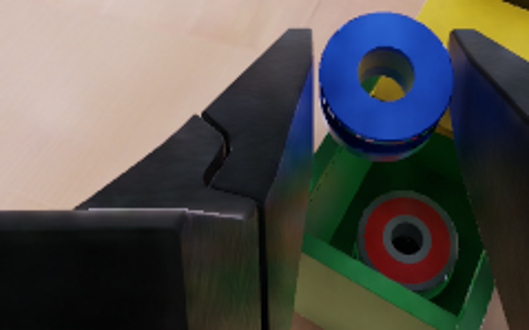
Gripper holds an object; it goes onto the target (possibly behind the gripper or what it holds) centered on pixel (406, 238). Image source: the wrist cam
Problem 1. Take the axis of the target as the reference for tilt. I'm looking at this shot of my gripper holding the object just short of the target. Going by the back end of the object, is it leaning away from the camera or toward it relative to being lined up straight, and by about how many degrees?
Toward the camera, 17°

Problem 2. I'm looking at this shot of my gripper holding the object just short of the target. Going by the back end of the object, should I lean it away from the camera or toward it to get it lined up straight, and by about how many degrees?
Away from the camera, 17°

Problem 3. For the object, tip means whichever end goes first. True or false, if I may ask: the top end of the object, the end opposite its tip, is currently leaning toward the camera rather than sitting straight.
True

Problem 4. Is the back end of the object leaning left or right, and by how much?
Right, 3°

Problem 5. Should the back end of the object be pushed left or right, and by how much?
Left, 3°

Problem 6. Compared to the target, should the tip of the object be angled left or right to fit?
Right.

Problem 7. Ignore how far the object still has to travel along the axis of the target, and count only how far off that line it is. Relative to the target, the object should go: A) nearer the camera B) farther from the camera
A

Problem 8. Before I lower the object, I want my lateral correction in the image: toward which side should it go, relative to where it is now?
The right.

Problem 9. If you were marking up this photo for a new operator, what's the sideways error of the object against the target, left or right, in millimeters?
Left, 7.8 mm
